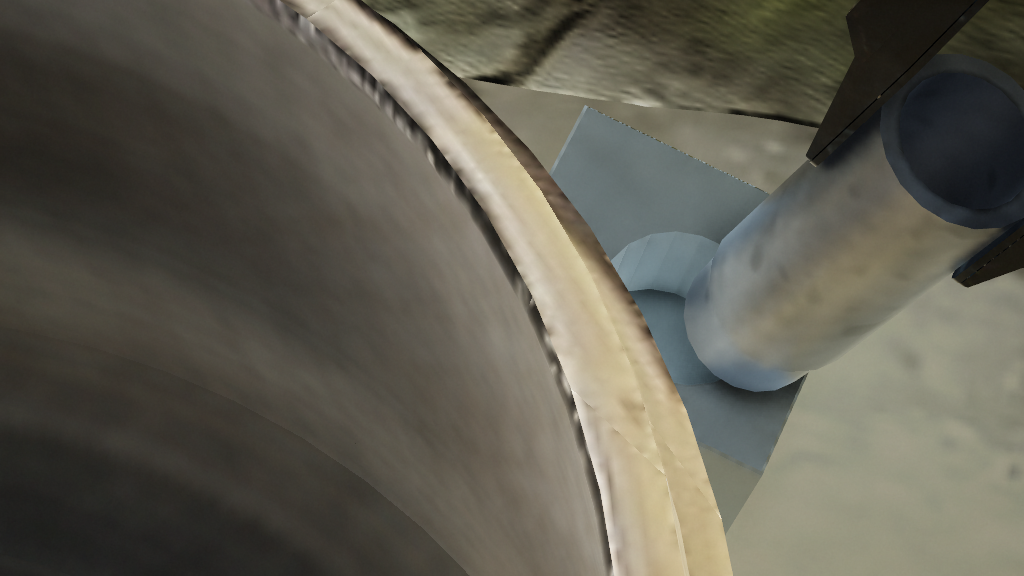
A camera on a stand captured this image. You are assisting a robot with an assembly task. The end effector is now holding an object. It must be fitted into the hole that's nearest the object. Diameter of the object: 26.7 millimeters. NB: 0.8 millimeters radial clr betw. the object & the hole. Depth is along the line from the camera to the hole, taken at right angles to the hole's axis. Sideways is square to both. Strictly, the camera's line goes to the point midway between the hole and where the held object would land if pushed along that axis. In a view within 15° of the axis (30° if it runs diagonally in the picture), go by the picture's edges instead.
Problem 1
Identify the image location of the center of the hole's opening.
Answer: x=682, y=307

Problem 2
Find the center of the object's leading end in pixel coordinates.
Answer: x=751, y=323

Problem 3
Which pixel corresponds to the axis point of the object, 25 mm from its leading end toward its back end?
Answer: x=812, y=270

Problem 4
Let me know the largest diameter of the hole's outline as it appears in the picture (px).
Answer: 171

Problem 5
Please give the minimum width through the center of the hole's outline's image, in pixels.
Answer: 148

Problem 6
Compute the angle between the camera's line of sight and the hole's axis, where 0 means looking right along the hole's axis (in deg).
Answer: 29

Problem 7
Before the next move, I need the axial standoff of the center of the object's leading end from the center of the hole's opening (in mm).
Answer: 3.7

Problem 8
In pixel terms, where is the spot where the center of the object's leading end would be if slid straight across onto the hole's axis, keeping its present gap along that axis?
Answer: x=687, y=297

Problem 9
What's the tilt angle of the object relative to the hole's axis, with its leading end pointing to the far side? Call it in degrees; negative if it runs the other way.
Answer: 1
